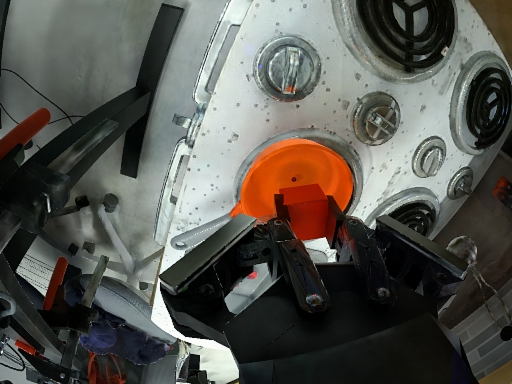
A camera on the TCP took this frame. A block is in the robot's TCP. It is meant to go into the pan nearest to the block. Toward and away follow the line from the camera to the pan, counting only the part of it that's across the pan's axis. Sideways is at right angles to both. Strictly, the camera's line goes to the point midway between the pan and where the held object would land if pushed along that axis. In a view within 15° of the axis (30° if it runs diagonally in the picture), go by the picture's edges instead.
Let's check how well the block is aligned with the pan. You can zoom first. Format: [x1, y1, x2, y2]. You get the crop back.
[220, 120, 420, 320]
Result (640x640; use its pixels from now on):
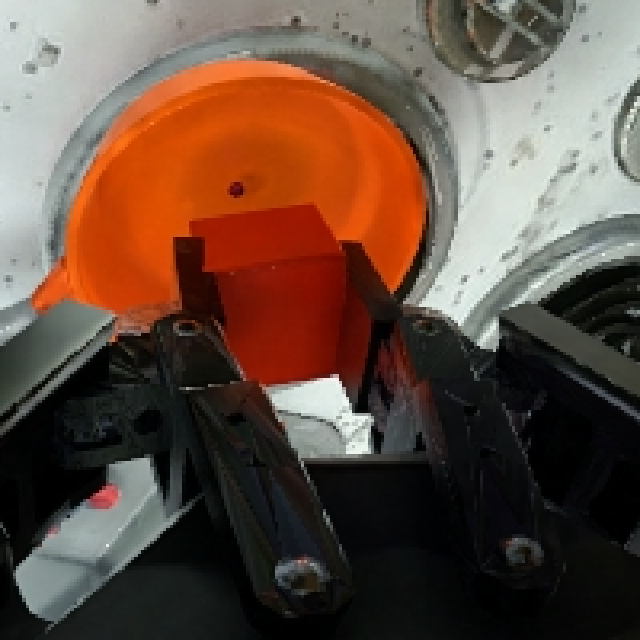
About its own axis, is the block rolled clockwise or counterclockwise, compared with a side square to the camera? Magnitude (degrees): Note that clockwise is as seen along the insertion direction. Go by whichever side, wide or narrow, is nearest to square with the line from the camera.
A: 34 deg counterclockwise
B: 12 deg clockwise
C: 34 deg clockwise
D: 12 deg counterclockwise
B
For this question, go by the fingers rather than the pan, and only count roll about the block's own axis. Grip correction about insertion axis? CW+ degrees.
+10°
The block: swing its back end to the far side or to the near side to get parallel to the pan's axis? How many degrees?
13 deg to the far side
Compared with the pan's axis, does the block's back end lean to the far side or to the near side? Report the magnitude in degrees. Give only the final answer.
13 deg to the near side
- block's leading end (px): [257, 266]
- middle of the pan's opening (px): [251, 246]
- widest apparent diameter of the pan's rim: 345 px
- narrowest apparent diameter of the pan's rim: 270 px
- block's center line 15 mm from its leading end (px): [267, 296]
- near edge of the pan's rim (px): [198, 99]
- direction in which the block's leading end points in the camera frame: [0.02, -0.39, 0.92]
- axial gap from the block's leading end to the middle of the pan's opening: 7.8 mm
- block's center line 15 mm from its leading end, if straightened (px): [271, 308]
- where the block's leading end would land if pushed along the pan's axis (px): [250, 247]
